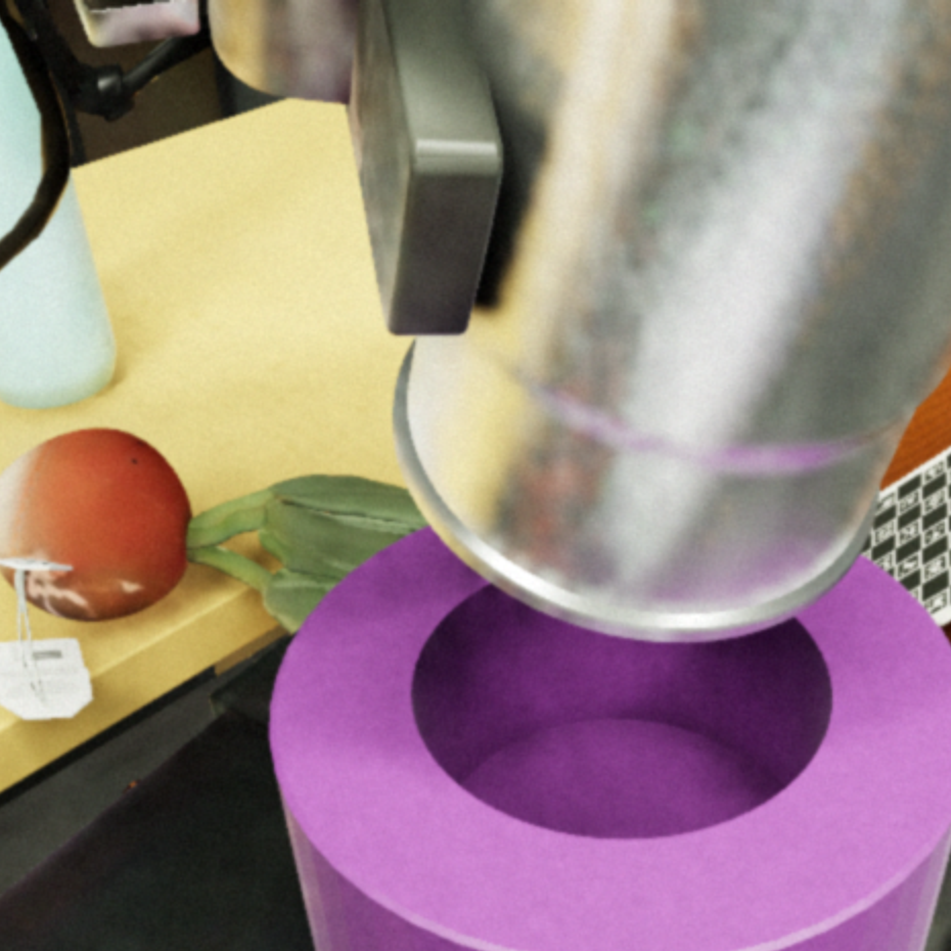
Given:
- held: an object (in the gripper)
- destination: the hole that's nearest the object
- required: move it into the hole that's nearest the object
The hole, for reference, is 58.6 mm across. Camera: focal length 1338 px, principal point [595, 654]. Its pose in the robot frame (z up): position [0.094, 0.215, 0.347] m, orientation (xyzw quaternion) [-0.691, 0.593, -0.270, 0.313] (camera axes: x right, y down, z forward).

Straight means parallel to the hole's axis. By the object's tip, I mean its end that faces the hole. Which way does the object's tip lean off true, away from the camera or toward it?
Away
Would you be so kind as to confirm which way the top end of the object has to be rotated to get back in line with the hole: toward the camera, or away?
Away
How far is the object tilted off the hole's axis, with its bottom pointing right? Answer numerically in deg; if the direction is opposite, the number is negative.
-11.3
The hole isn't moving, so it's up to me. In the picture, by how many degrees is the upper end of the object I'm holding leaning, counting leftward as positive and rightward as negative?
-11.3°
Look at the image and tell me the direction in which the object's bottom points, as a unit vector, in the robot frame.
[0.22, 0.22, -0.95]
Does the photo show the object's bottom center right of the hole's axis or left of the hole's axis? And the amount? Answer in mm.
1.7 mm right
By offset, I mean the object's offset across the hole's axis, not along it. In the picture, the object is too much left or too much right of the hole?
Too much right
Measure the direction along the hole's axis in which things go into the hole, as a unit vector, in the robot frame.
[0.00, 0.00, -1.00]
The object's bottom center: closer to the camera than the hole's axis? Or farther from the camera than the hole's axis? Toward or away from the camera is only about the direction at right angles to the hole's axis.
Closer
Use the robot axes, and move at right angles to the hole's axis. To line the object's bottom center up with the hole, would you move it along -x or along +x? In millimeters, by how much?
3.5 mm +x
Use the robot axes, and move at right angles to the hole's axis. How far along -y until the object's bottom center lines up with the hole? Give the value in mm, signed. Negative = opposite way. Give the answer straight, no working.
-2.1
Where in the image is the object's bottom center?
[639, 438]
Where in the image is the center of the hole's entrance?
[621, 679]
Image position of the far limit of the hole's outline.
[625, 553]
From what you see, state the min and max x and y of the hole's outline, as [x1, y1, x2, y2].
[411, 553, 832, 838]
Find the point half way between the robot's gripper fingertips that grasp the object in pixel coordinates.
[784, 289]
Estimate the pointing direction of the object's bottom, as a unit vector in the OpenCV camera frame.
[-0.19, 0.55, 0.81]
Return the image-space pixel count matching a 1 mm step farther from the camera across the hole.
4.8
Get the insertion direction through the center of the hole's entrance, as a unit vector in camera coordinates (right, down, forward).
[0.00, 0.75, 0.66]
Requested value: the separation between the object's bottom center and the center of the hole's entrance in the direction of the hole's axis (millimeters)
41.6
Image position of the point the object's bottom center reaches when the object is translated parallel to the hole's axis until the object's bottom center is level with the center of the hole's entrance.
[633, 697]
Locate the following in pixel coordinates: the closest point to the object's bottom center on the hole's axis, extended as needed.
[626, 421]
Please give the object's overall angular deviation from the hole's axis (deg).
18.1
